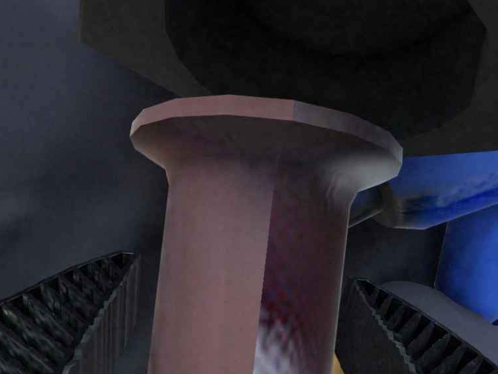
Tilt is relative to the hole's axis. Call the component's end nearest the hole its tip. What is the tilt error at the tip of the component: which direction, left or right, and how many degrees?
Left, 11°
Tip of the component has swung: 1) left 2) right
1
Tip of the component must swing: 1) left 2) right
2
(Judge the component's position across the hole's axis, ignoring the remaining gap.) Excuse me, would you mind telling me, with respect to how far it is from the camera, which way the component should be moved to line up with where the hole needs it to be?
Nearer the camera
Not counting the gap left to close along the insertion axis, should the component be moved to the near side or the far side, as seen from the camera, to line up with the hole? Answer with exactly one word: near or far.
near
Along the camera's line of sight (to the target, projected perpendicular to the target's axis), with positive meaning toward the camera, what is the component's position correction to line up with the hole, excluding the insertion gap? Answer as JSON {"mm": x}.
{"mm": 16.3}
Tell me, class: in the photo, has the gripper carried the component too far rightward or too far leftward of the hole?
It has carried it too far leftward.
